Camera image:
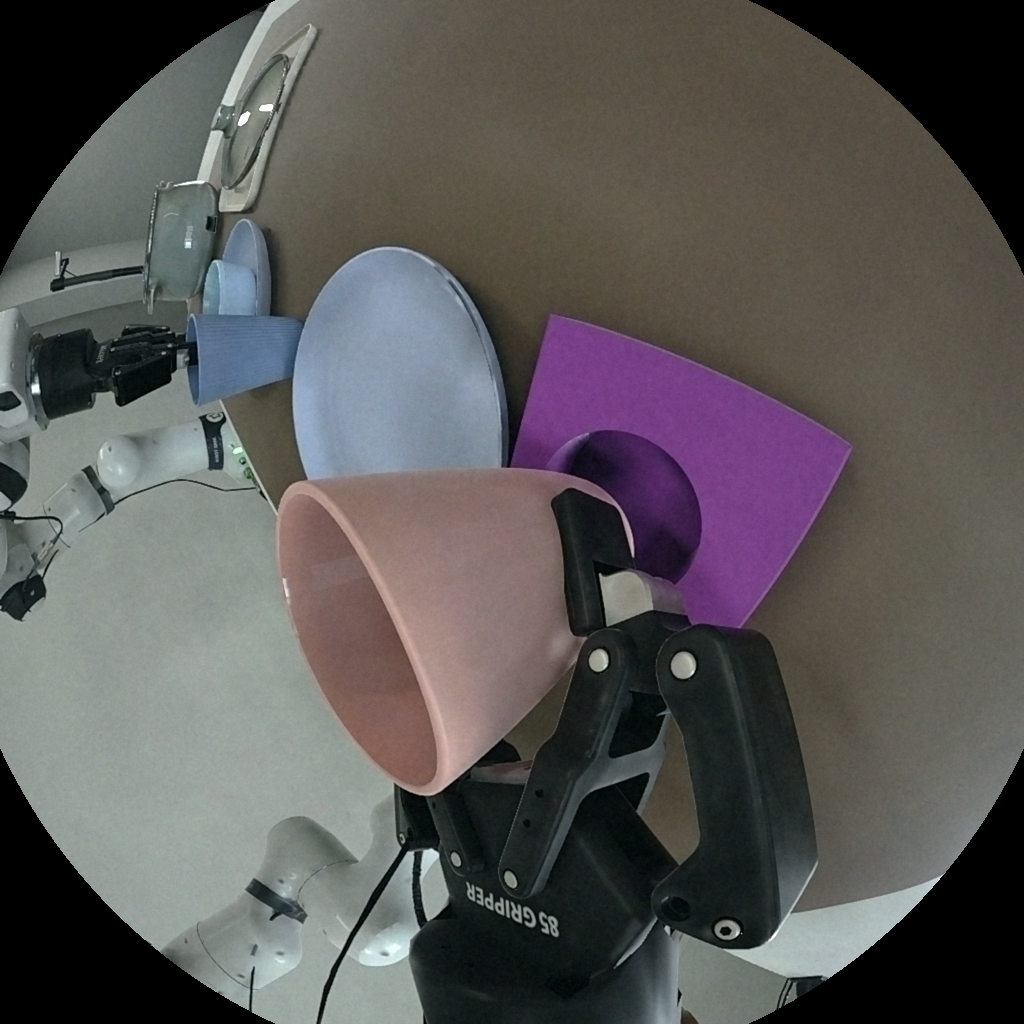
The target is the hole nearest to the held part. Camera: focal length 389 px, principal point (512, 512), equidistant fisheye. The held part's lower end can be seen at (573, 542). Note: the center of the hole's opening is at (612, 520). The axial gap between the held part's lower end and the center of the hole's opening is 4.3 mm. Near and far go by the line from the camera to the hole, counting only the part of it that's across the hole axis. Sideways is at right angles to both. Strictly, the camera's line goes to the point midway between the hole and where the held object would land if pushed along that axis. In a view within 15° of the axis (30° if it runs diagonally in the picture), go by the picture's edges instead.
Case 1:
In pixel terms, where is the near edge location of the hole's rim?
(678, 464)
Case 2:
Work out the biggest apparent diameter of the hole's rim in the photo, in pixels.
178 px
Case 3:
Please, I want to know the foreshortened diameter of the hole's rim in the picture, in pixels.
155 px
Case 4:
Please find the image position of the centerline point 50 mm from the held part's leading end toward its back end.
(487, 584)
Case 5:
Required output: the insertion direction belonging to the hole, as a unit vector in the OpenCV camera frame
[0.59, -0.30, 0.75]
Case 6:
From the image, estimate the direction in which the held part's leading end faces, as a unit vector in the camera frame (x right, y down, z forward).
[0.65, -0.19, 0.74]
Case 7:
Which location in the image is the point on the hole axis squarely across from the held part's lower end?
(608, 524)
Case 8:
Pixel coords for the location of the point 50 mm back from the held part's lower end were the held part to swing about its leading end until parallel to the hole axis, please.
(497, 601)
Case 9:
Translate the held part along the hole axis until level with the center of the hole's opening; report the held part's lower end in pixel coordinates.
(578, 539)
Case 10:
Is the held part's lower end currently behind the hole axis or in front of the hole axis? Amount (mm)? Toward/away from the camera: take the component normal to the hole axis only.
Behind, 17.9 mm
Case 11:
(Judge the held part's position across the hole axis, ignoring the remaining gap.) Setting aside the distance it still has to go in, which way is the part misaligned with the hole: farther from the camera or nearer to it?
Farther
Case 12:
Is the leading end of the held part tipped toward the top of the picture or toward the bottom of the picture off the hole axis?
Down
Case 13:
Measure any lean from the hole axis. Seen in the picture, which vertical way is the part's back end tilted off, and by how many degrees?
Up, 7°
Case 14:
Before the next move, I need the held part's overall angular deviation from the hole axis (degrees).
7°
